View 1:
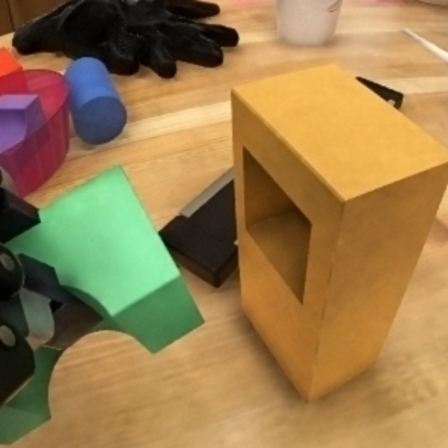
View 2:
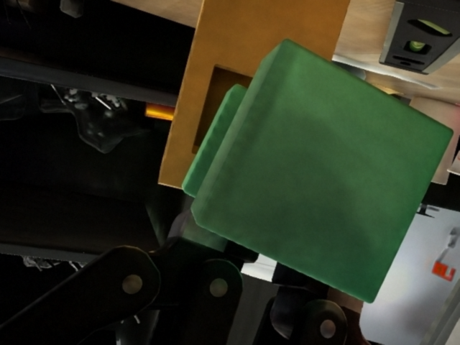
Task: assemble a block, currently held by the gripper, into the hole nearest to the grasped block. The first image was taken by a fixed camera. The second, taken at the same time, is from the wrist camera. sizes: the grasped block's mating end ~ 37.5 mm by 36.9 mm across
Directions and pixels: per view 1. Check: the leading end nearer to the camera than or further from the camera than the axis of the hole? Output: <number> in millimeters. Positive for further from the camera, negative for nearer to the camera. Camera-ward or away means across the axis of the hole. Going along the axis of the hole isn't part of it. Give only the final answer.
-9
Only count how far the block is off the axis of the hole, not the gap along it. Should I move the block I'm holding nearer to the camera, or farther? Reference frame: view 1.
I should move it farther.
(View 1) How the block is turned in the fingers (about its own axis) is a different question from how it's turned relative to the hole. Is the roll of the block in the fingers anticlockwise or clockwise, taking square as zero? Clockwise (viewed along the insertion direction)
Clockwise
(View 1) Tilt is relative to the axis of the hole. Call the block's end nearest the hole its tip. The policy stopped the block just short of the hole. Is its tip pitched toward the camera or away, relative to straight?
Its tip is pitched toward the camera.
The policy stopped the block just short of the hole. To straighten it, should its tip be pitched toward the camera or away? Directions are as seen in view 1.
Its tip should be pitched away from the camera.
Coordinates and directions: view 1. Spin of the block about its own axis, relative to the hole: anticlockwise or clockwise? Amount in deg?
Clockwise, 11.7°
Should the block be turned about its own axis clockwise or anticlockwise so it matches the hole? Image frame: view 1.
Anticlockwise
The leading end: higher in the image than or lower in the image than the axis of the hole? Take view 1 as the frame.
Higher
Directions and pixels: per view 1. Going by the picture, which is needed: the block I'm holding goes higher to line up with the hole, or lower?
lower
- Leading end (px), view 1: [163, 247]
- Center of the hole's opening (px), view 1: [272, 226]
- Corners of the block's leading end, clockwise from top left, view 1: [119, 161], [181, 274], [206, 323], [152, 229]
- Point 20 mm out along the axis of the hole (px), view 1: [215, 250]
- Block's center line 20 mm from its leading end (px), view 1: [101, 284]
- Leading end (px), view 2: [251, 162]
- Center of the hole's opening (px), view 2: [247, 121]
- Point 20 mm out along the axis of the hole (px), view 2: [255, 126]
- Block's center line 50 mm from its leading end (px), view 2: [294, 169]
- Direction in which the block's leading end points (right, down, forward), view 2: [-0.15, -0.06, 0.99]
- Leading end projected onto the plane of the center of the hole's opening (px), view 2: [238, 146]
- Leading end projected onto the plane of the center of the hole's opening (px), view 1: [275, 201]
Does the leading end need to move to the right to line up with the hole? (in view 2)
Yes
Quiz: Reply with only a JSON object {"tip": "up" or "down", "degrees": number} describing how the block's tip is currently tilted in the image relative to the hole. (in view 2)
{"tip": "down", "degrees": 8.9}
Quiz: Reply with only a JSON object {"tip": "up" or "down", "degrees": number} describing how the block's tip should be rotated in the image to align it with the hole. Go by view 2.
{"tip": "up", "degrees": 8.9}
